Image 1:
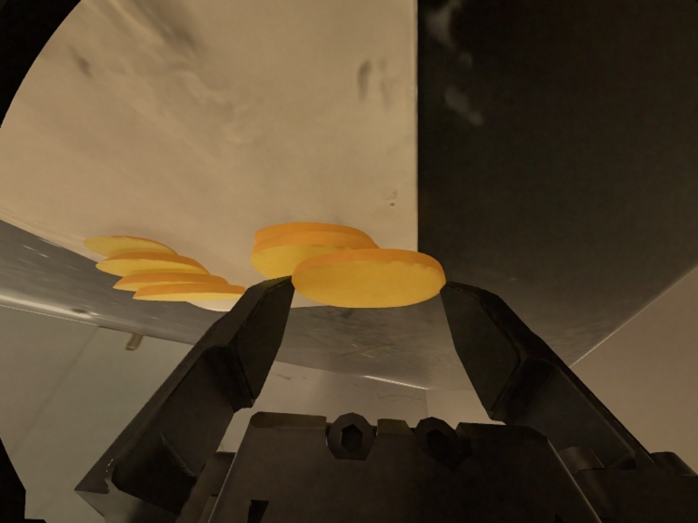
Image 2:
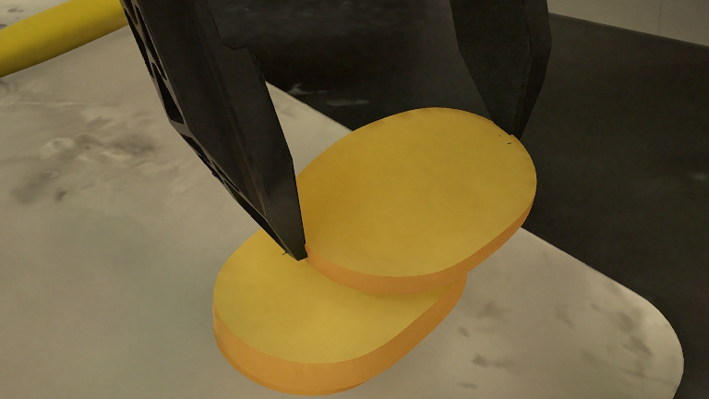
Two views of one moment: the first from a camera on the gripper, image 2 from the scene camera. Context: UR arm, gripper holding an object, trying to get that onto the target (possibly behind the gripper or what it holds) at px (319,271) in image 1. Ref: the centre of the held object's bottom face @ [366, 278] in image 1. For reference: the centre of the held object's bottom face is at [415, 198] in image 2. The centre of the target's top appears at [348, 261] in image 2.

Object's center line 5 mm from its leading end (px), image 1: [367, 288]
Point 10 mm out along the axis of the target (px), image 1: [317, 288]
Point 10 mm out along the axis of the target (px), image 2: [348, 237]
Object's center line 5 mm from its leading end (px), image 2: [417, 185]
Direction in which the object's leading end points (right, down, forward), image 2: [-0.04, 0.67, 0.74]
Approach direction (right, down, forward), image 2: [-0.02, 0.67, 0.74]
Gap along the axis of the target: 5 mm
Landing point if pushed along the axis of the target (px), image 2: [413, 210]
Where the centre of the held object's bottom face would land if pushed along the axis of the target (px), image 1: [366, 269]
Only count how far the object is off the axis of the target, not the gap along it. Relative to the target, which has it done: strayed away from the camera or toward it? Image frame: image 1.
toward
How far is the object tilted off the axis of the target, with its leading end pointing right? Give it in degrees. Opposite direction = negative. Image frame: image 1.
-1.1
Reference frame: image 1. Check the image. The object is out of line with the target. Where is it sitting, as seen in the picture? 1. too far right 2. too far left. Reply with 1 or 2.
1
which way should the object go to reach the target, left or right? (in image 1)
left
